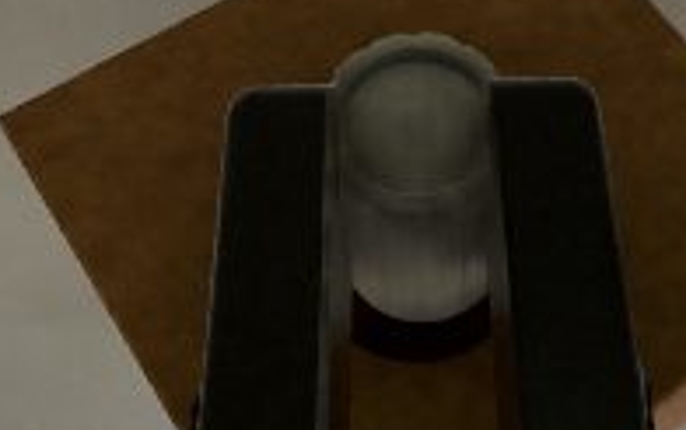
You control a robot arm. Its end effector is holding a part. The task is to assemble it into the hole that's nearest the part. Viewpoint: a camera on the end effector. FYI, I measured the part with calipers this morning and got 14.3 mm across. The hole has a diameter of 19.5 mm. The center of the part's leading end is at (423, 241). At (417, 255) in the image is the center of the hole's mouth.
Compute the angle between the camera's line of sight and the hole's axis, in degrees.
22 degrees
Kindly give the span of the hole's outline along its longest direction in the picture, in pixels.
220 px
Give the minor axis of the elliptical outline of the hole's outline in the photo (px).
204 px
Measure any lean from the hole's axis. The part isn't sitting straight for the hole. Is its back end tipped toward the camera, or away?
Toward
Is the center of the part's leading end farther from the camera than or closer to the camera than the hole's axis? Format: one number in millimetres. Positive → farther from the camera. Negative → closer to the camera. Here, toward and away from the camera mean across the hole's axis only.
0
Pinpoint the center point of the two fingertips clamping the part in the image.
(417, 167)
